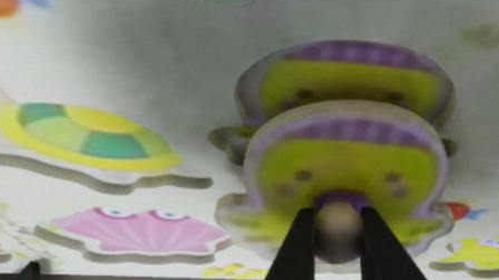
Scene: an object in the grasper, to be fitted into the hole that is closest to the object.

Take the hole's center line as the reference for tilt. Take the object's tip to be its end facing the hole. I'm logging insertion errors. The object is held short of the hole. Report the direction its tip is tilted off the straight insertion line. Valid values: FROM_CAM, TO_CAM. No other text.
FROM_CAM
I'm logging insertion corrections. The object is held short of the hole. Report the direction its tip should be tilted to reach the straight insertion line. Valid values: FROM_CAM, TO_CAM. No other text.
TO_CAM
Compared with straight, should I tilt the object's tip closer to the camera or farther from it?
Closer to the camera.
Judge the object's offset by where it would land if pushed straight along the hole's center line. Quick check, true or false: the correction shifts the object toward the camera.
True
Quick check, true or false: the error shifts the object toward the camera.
False
